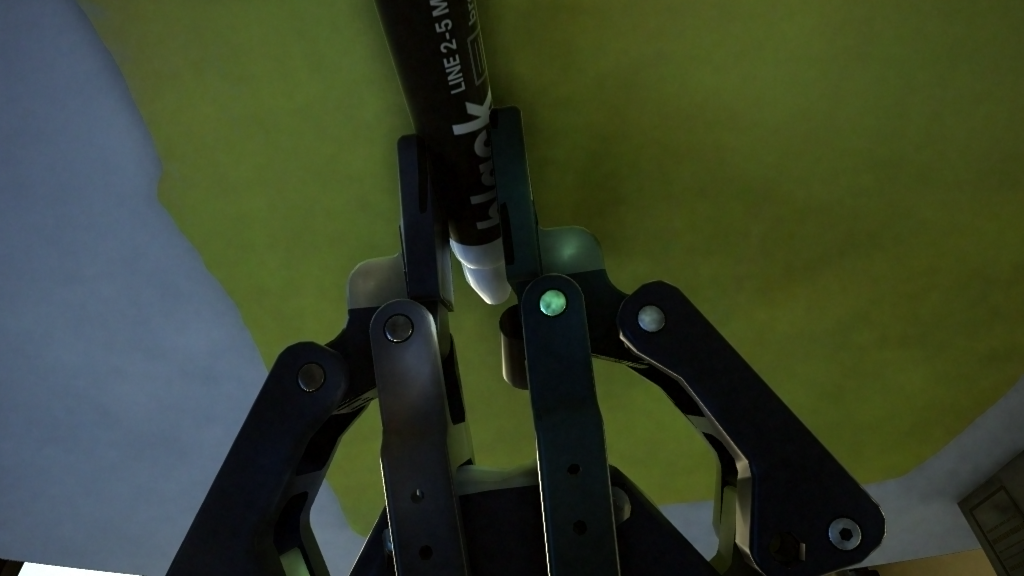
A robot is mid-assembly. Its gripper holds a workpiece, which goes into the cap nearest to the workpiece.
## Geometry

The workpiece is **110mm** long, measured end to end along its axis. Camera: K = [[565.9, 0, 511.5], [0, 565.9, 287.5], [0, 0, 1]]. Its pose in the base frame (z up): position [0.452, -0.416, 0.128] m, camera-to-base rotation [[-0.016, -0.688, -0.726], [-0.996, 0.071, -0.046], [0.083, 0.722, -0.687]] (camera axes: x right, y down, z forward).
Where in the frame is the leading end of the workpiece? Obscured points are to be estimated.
(496,293)

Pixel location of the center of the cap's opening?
(523,321)

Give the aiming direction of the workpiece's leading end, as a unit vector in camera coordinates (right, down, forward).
[0.13, 0.65, 0.75]

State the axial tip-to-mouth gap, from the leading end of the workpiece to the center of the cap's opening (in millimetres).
12 mm

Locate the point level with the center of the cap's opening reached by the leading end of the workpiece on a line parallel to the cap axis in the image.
(500,319)

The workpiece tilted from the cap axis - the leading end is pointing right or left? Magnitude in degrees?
right, 2°

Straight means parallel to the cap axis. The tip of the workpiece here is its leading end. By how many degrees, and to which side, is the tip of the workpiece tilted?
2° to the right

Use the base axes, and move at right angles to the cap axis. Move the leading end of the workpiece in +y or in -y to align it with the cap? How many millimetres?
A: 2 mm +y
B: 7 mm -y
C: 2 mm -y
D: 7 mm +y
B

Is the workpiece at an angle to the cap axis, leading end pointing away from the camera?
yes

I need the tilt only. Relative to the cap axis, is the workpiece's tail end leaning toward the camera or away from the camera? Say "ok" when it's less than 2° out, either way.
toward

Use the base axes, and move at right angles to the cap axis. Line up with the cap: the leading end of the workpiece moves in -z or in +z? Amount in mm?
+z, 2 mm

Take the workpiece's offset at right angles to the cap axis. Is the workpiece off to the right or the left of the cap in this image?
The left

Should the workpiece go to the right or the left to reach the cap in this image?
The right

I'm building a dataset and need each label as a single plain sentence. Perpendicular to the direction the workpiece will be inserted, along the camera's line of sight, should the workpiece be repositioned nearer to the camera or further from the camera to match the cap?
It should be repositioned nearer to the camera.

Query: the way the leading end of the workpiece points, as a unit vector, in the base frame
[-0.99, -0.12, -0.03]

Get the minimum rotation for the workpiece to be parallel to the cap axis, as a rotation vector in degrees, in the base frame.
[0, 3, -2]
